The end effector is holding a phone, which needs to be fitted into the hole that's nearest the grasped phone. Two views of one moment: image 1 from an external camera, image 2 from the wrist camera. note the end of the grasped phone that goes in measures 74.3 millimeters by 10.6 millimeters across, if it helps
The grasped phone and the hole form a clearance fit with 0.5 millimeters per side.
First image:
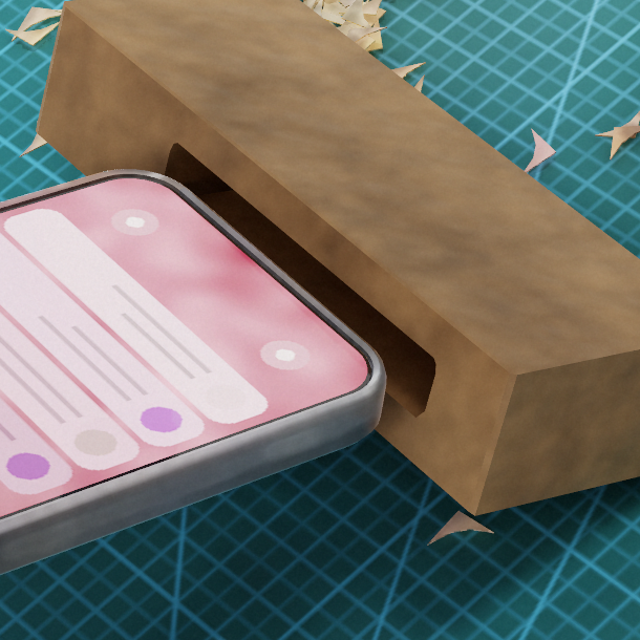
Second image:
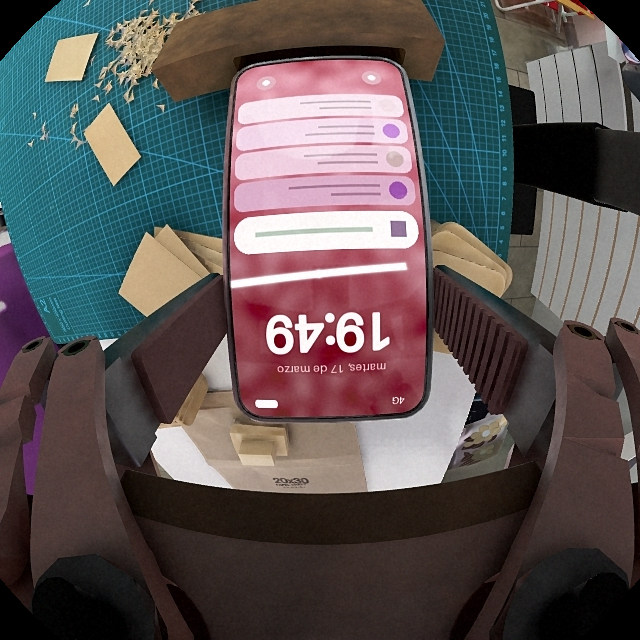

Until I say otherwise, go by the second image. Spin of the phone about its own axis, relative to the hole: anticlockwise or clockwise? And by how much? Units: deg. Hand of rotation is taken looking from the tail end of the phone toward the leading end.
clockwise, 1°
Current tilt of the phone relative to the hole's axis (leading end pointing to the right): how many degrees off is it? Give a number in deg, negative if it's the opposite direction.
-1
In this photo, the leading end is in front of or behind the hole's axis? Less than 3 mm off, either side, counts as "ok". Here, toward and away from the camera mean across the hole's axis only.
ok
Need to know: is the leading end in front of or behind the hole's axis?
behind
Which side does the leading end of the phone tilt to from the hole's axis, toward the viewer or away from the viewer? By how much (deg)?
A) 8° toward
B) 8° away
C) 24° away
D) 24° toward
A
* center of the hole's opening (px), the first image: (292, 275)
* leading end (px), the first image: (276, 287)
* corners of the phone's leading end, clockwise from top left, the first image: (173, 169), (394, 359), (385, 412), (167, 220)
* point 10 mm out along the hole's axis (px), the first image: (246, 283)
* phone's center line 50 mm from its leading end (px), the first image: (27, 369)
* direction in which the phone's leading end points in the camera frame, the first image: [0.79, -0.24, 0.57]
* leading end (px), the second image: (318, 62)
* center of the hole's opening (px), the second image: (318, 55)
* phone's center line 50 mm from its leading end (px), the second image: (322, 152)
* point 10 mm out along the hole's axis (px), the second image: (319, 67)
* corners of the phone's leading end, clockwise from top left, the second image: (245, 63), (391, 56), (387, 70), (251, 77)
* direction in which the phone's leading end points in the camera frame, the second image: [-0.04, -0.99, -0.12]
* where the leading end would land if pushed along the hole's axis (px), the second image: (318, 59)
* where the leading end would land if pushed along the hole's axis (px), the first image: (288, 285)
